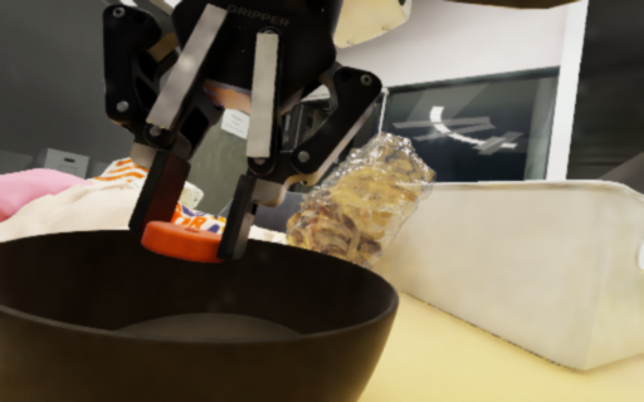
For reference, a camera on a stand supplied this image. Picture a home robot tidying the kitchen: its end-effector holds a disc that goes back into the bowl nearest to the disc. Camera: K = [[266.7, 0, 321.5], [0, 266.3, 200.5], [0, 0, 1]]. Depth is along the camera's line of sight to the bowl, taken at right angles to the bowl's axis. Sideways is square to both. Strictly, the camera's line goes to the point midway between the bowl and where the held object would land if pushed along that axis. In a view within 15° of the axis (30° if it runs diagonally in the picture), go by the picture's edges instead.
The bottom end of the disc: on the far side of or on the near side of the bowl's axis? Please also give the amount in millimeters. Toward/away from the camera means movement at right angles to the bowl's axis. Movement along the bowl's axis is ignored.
Hard to tell from this view: probably between 14.0 mm to the near side and 1.0 mm to the near side. I'd look again from closer, or from another side.

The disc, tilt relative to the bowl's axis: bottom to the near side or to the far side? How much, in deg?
near side, 2°

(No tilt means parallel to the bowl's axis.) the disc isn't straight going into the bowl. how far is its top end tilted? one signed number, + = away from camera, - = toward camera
+2°

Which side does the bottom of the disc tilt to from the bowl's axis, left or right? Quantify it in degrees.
left, 7°

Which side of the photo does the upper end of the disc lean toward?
The right.

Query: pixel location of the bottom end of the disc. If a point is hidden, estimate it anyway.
(186, 252)

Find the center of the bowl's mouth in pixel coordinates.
(229, 257)

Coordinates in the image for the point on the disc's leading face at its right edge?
(226, 260)

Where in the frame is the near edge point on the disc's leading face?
(181, 259)

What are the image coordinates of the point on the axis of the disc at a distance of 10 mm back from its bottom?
(192, 231)

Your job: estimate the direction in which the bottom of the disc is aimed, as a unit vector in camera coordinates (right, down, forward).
[-0.26, 0.96, -0.11]

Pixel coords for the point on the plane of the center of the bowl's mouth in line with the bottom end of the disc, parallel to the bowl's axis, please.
(185, 257)

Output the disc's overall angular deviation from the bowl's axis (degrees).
7°
